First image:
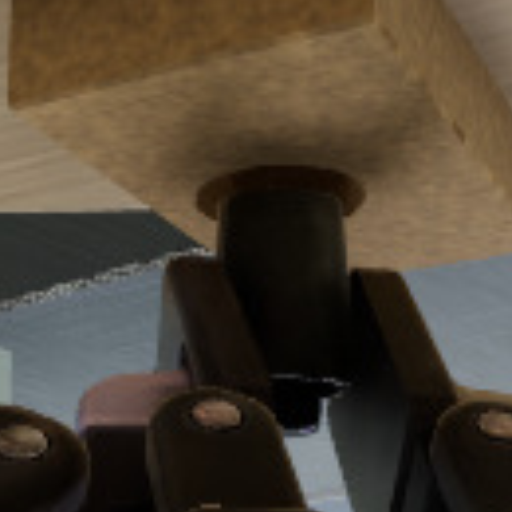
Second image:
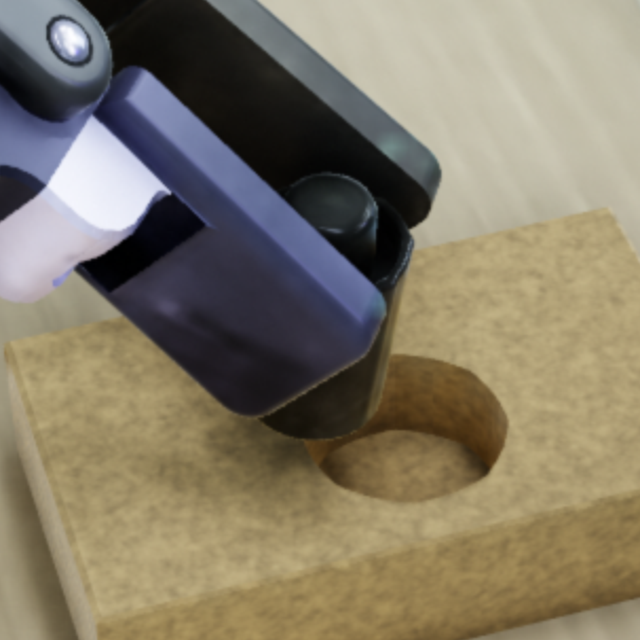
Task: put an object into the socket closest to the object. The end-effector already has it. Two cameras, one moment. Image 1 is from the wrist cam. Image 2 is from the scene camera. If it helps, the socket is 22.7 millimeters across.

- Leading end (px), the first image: [280, 205]
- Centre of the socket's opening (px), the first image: [280, 199]
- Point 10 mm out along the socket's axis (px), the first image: [282, 270]
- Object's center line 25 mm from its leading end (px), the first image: [280, 403]
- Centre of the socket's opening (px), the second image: [404, 426]
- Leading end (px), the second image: [311, 389]
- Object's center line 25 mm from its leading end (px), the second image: [327, 227]
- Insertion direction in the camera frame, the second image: [0.07, 0.71, 0.70]
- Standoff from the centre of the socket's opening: 5.1 mm
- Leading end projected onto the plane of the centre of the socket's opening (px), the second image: [312, 421]
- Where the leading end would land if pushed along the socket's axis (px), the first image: [279, 168]

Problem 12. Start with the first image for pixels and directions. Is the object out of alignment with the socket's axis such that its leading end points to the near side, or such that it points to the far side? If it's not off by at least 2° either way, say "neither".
Near side

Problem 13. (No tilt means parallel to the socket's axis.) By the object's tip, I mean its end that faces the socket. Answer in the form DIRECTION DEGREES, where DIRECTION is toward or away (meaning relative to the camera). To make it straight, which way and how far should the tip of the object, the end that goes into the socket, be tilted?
away 5.1

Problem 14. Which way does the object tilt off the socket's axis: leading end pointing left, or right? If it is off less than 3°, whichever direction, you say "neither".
neither

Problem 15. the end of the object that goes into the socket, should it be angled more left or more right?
left

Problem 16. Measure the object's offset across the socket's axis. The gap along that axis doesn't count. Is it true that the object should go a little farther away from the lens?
Yes

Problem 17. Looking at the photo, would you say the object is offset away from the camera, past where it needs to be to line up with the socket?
No

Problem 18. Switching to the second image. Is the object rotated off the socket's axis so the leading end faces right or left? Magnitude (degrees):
Left, 4.9°

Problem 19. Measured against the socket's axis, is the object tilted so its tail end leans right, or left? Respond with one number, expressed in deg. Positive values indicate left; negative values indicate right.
-4.9
